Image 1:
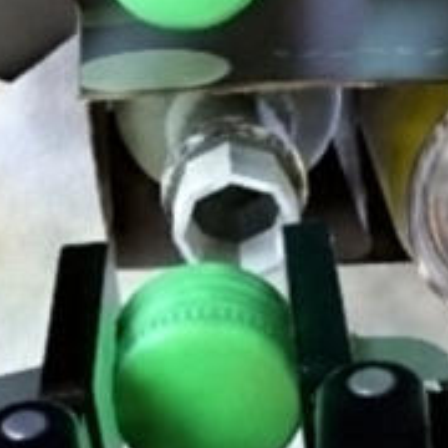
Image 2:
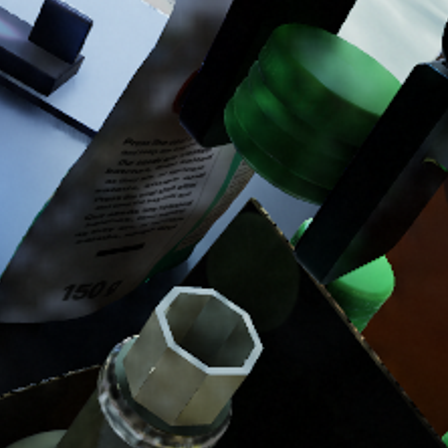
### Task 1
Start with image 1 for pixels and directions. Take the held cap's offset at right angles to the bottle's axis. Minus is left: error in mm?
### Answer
-5.3 mm
